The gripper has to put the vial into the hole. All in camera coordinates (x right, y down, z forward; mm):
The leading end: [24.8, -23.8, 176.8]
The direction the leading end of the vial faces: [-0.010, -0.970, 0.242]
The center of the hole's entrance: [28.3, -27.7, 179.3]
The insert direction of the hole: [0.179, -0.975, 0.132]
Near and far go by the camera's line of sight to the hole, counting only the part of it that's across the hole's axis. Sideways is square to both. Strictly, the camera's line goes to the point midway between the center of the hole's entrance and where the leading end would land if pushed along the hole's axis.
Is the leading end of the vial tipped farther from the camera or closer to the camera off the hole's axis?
farther
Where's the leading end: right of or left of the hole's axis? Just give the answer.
left
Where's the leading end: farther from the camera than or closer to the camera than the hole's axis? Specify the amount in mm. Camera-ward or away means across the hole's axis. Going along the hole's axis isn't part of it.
closer, 2.2 mm
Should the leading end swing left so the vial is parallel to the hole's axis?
no
